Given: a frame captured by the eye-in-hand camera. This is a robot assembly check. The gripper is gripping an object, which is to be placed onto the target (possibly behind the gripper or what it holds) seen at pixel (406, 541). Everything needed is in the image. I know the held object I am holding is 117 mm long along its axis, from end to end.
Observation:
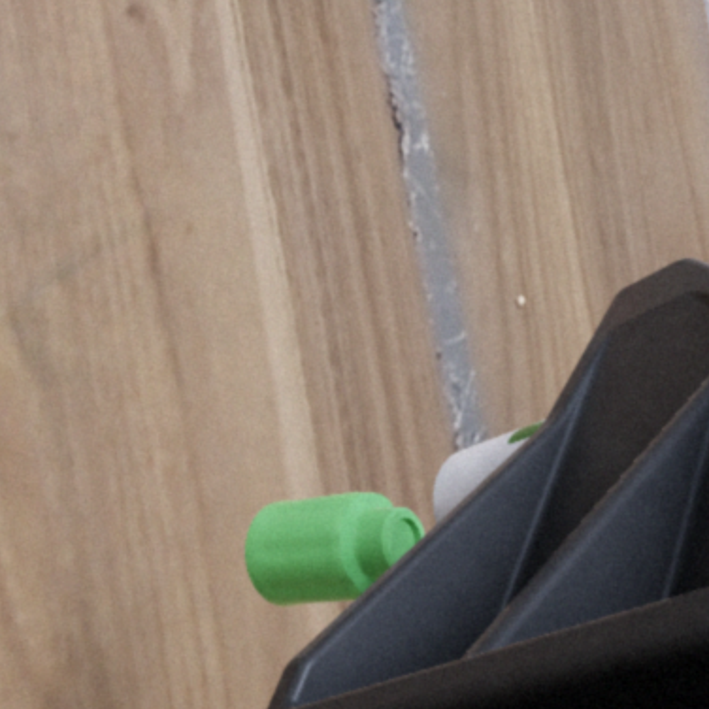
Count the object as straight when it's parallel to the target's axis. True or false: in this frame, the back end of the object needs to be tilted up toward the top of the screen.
False
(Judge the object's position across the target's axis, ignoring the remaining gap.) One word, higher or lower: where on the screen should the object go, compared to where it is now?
lower
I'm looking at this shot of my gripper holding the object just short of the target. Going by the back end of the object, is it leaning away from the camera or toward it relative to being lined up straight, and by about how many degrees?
Toward the camera, 12°
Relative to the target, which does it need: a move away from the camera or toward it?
away
